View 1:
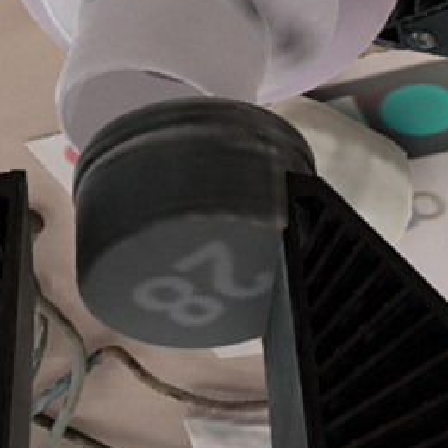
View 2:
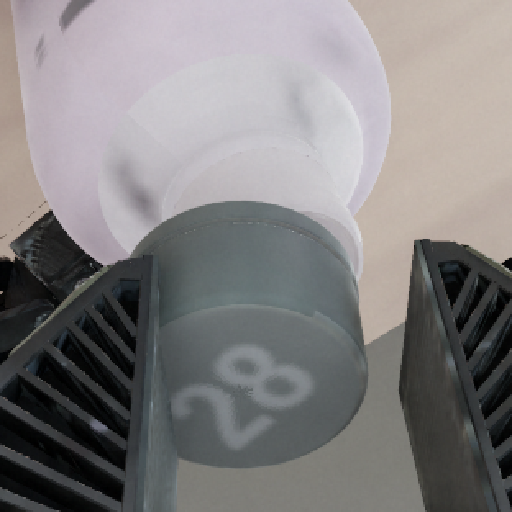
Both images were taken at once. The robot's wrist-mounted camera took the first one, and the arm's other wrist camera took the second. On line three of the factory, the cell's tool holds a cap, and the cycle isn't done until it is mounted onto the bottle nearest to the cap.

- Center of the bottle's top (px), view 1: [149, 130]
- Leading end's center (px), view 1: [195, 176]
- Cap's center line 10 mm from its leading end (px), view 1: [199, 240]
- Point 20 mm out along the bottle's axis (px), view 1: [114, 256]
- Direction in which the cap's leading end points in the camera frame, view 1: [-0.08, -0.79, 0.61]
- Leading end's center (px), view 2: [238, 291]
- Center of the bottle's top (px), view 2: [280, 279]
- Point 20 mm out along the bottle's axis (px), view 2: [328, 386]
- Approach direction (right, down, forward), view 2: [-0.25, -0.54, 0.80]
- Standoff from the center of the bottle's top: 3.9 mm
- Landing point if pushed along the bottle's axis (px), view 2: [231, 272]
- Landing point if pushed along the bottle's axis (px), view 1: [200, 153]
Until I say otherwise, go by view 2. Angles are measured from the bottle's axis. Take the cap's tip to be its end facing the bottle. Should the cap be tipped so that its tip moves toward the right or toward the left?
Its tip should move toward the left.
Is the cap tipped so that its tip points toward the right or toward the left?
Its tip points toward the right.
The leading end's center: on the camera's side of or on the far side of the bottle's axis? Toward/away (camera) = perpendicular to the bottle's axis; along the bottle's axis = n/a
Camera's side
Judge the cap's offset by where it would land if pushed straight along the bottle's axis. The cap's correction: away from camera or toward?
Away from the camera.
